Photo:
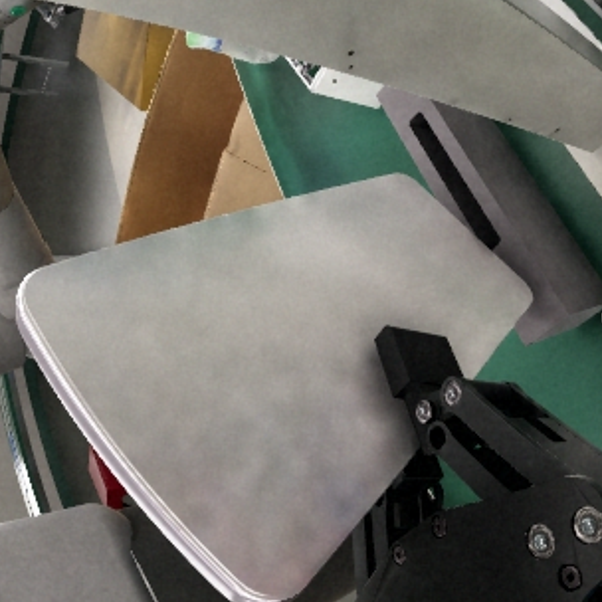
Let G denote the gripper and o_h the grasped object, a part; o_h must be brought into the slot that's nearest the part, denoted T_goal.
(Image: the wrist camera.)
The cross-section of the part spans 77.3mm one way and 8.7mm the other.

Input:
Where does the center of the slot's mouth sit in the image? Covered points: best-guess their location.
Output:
[451, 177]
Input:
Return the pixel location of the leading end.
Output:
[464, 237]
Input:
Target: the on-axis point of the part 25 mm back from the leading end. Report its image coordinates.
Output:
[440, 251]
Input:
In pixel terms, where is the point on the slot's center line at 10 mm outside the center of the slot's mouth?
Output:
[438, 175]
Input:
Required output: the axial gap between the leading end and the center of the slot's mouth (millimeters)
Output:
12
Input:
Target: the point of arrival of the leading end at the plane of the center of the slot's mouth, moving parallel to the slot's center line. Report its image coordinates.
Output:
[480, 237]
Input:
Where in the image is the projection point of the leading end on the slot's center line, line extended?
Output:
[435, 175]
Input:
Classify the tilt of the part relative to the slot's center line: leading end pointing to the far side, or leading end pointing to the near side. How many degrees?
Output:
14.3° to the far side
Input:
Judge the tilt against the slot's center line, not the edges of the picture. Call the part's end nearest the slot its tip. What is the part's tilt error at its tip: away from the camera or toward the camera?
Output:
The tip is off by 14.3° away from the camera.
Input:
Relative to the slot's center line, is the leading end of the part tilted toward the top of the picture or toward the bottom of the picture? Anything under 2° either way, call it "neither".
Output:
Up
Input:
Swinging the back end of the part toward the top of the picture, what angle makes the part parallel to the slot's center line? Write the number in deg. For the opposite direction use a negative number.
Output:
10.9
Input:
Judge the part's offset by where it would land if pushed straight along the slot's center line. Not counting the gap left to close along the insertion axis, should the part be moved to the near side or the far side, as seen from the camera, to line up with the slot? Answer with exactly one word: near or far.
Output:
far
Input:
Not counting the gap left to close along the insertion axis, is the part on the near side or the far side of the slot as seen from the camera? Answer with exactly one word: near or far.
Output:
near
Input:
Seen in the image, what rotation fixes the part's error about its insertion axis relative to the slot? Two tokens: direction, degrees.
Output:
clockwise 8.6
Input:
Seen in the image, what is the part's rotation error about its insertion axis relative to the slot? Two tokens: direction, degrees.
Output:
anticlockwise 8.6
